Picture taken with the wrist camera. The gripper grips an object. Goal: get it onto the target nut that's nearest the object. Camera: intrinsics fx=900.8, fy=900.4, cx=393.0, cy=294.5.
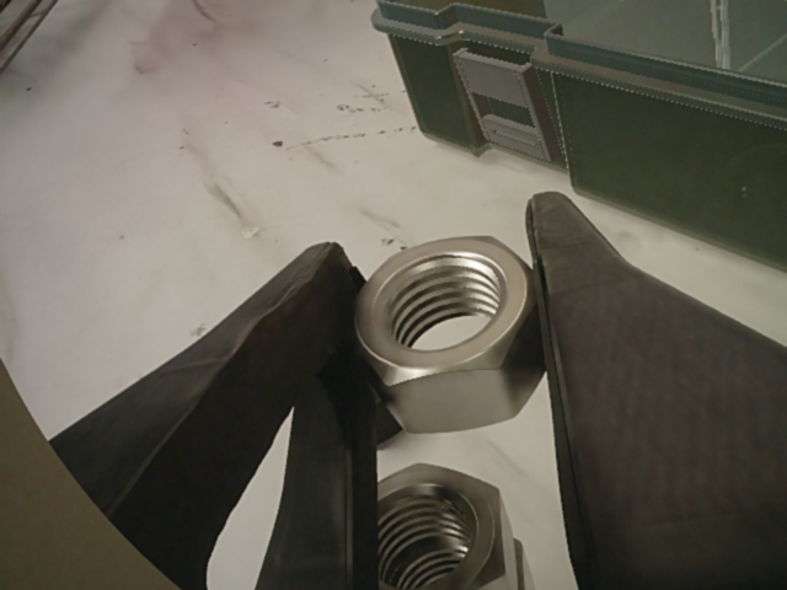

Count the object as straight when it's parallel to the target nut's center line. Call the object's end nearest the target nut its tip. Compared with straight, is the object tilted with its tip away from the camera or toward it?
It's tilted with its tip away from the camera.
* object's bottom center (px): (461, 361)
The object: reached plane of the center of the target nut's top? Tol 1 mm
no
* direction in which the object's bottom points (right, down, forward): [0.28, 0.69, 0.67]
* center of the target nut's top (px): (413, 533)
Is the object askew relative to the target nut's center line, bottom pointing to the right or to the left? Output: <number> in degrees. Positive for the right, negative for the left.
1
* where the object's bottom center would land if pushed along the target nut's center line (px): (487, 440)
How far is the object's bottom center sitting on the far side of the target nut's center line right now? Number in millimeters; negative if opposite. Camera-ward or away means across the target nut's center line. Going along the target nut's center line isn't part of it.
10.6
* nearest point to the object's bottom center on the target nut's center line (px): (378, 456)
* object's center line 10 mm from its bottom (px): (443, 310)
